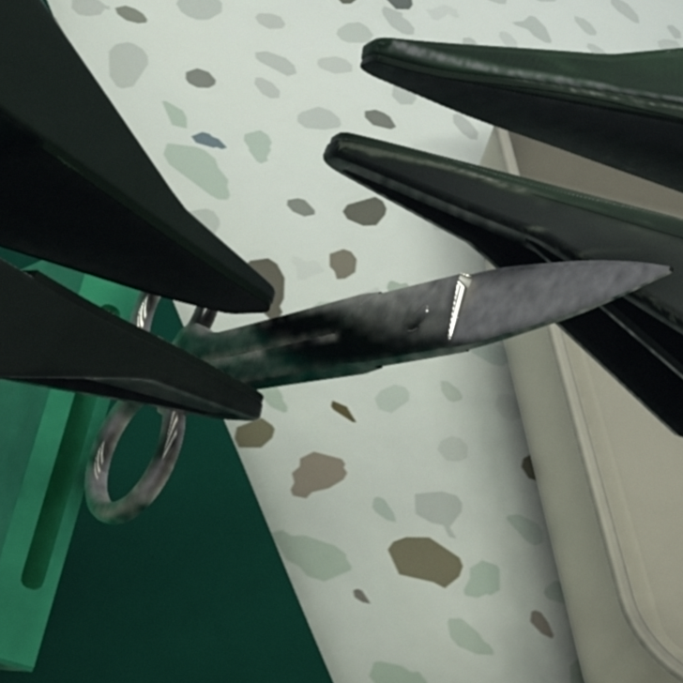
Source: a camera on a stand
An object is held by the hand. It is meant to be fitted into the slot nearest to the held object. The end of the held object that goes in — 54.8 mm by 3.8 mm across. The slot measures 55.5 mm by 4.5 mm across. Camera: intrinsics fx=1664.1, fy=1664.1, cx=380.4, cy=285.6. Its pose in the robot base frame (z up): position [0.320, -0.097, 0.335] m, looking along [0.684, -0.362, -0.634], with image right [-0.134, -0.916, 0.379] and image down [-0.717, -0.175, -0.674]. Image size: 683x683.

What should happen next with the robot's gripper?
Tilt the object's rear end 3° toward the camera, pivoting on its leading end. Move the object 8.4 mm down in the image and 8.9 mm toward the camera. Then slide it straight in.
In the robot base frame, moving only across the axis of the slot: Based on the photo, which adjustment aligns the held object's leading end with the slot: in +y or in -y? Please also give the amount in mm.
+y, 5.0 mm
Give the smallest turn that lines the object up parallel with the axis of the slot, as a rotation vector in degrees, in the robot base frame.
[-3, 0, -2]
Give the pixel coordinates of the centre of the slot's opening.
[72, 442]
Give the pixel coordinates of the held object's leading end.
[116, 385]
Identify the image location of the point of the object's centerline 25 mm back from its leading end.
[185, 370]
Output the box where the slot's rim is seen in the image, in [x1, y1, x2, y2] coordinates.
[18, 301, 122, 592]
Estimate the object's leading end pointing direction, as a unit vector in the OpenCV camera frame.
[-0.61, 0.15, 0.78]
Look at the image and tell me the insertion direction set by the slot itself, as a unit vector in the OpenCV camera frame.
[-0.56, 0.16, 0.82]
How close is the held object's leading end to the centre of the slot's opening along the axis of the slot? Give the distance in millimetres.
5.3 mm
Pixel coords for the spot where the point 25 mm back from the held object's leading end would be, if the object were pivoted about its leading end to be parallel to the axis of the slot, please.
[177, 369]
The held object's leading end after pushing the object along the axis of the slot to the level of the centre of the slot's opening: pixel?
[104, 388]
